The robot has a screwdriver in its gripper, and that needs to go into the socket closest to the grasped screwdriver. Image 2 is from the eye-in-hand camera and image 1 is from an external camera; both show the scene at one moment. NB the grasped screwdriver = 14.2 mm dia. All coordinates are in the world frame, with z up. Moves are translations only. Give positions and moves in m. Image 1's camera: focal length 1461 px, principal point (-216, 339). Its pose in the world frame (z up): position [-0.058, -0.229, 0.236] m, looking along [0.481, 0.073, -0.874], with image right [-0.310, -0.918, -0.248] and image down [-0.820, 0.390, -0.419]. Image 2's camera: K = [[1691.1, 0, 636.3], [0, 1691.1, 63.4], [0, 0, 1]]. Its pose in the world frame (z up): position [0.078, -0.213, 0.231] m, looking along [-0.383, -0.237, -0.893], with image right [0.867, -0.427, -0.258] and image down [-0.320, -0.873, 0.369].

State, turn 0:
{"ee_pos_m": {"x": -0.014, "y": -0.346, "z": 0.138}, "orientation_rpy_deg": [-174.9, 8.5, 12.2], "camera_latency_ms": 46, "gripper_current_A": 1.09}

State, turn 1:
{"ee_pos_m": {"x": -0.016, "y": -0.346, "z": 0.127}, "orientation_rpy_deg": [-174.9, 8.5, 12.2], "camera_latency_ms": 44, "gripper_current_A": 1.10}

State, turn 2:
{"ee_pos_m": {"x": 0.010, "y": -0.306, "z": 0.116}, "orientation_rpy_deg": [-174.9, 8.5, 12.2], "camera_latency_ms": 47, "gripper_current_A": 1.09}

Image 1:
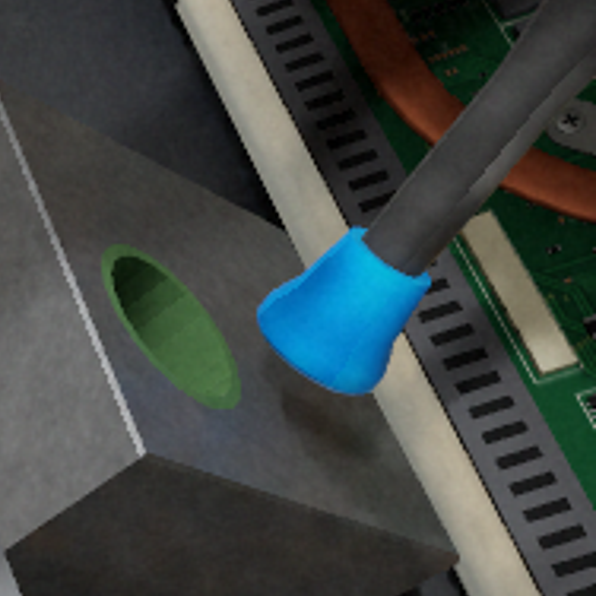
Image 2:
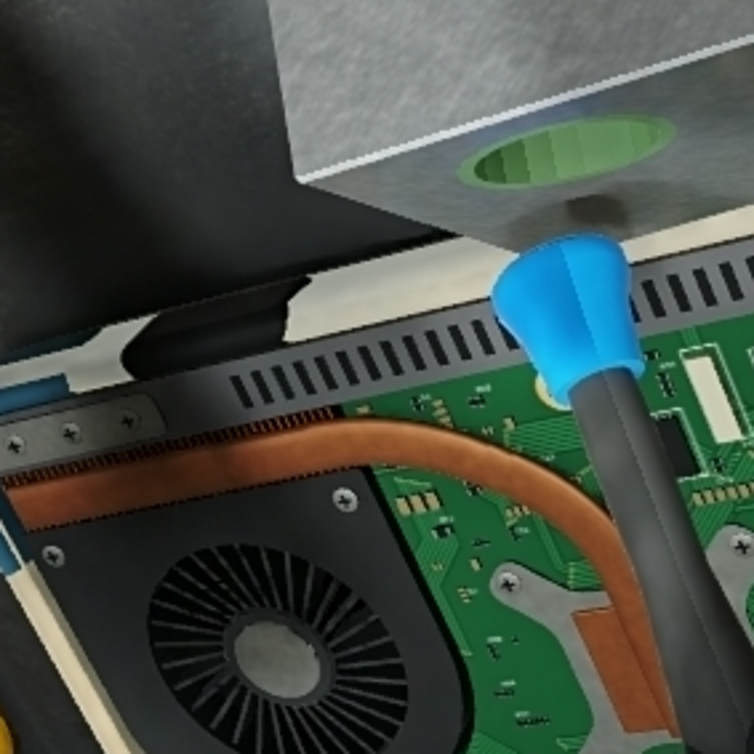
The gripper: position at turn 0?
{"x": -0.014, "y": -0.346, "z": 0.138}
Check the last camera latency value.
47 ms
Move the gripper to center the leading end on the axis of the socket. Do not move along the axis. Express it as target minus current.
{"x": 0.008, "y": 0.005, "z": 0.007}
